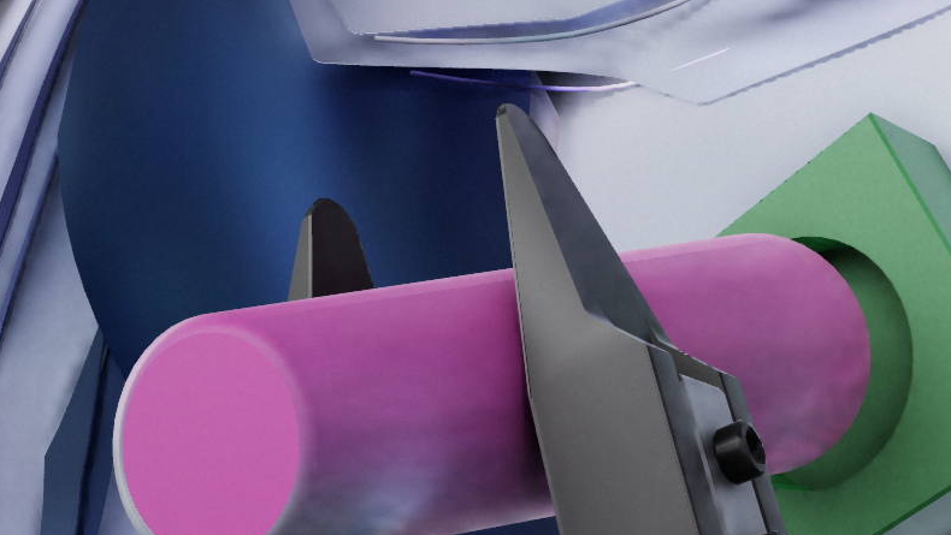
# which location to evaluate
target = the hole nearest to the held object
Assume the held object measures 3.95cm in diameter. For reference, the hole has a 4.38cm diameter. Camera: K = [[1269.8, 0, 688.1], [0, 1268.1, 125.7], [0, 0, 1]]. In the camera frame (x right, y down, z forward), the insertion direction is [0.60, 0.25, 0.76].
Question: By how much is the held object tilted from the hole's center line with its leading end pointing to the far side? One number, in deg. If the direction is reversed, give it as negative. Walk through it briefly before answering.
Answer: If it were straight, the held object would be seen about 35° from end-on
It's seen about 18° from end-on
Its back end leans 35 - 18 = 17° to the near side, so its leading end points to the far side
=> 17

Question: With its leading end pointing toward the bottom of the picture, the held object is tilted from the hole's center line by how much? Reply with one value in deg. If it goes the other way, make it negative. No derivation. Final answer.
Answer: -6

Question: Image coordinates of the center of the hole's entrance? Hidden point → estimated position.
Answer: (799, 360)

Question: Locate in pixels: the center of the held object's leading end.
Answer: (753, 352)

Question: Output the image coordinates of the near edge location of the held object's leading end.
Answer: (870, 371)

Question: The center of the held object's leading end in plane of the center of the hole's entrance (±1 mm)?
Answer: no

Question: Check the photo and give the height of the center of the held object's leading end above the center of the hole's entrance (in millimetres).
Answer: 14.3 mm

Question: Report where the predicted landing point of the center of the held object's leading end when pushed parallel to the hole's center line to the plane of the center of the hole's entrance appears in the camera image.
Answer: (799, 361)
